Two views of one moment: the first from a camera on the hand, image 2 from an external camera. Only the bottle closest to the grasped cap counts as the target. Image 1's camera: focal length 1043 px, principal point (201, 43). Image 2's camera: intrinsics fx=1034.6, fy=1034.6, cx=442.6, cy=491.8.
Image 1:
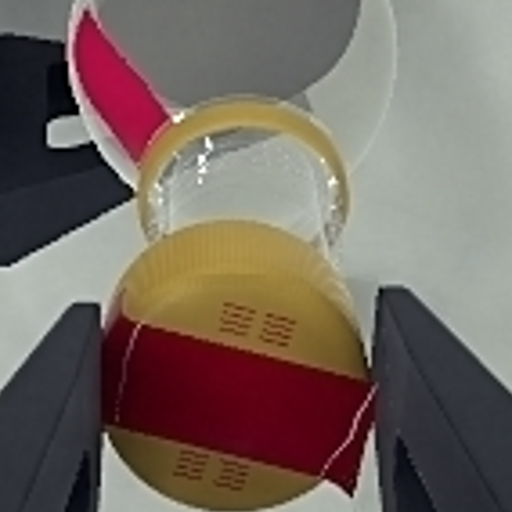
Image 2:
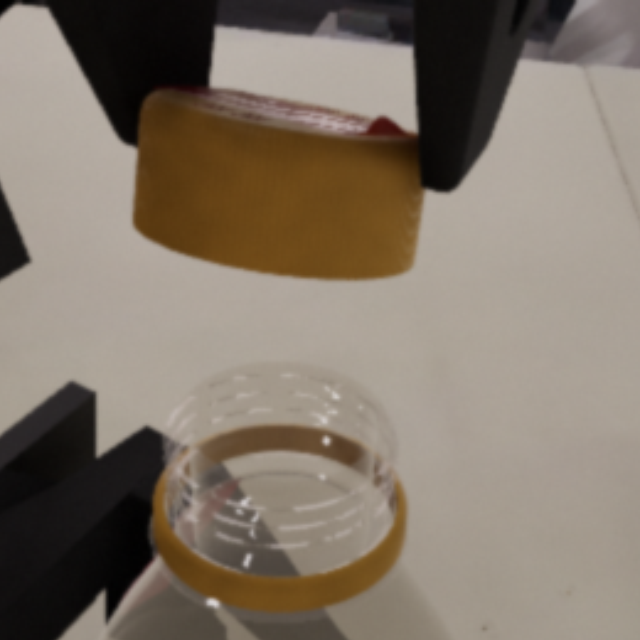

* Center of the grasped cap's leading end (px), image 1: (230, 338)
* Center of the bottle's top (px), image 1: (247, 260)
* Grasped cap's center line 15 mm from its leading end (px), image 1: (234, 409)
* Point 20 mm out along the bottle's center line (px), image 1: (254, 369)
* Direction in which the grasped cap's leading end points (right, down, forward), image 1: [0.00, -0.21, 0.98]
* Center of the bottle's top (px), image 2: (284, 419)
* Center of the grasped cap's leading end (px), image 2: (277, 239)
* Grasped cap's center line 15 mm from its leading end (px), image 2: (293, 91)
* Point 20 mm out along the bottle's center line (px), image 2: (284, 263)
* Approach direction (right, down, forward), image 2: [-0.10, 0.76, 0.64]
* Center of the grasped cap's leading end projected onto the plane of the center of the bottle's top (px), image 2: (277, 391)
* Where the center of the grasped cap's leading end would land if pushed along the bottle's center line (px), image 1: (227, 232)
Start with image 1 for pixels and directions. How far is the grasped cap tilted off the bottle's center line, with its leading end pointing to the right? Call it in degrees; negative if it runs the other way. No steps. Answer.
-1
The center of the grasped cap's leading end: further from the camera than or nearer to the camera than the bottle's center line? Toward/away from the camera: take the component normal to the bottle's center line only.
Nearer
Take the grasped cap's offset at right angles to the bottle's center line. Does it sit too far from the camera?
No.
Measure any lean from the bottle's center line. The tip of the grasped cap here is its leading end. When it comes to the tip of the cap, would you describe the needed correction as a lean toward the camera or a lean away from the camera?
Toward
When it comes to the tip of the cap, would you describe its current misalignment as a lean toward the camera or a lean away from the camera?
Away
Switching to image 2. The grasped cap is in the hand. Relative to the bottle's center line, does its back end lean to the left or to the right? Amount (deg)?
Right, 6 degrees
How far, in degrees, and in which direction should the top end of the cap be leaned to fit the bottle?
6° to the left
